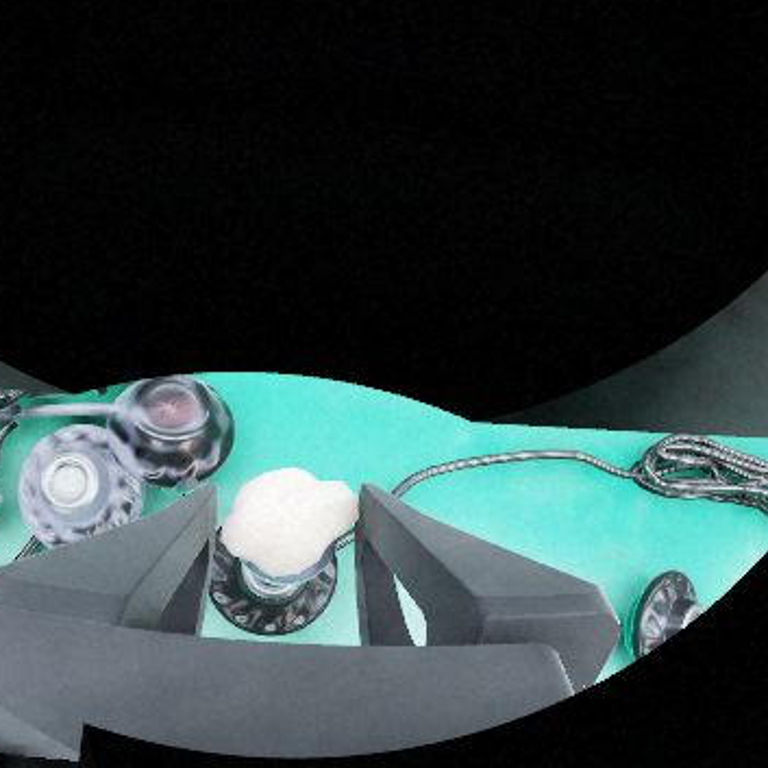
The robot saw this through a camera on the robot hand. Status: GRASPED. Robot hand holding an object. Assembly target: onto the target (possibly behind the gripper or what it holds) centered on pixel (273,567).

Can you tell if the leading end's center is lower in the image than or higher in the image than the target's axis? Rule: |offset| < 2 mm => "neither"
higher

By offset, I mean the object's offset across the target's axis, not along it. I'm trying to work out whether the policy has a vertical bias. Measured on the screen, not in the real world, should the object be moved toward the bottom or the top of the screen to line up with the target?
Bottom

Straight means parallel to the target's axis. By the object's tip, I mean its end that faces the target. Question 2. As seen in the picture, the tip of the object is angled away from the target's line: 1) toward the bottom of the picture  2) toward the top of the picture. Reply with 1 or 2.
1

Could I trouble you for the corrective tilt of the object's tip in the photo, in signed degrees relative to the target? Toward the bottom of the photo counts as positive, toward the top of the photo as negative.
-3.8°

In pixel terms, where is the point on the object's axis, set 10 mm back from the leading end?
x=286, y=526

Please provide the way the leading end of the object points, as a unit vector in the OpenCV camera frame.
[-0.02, 0.41, 0.91]

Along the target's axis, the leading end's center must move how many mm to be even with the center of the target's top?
Unclear when looking along the axis: roughly 19 to 37 mm. A look from the side would settle it.

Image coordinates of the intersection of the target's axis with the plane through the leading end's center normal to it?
x=280, y=561

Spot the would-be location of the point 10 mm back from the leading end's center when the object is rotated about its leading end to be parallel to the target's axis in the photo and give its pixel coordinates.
x=288, y=529

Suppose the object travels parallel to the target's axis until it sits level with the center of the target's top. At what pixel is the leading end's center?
x=277, y=545
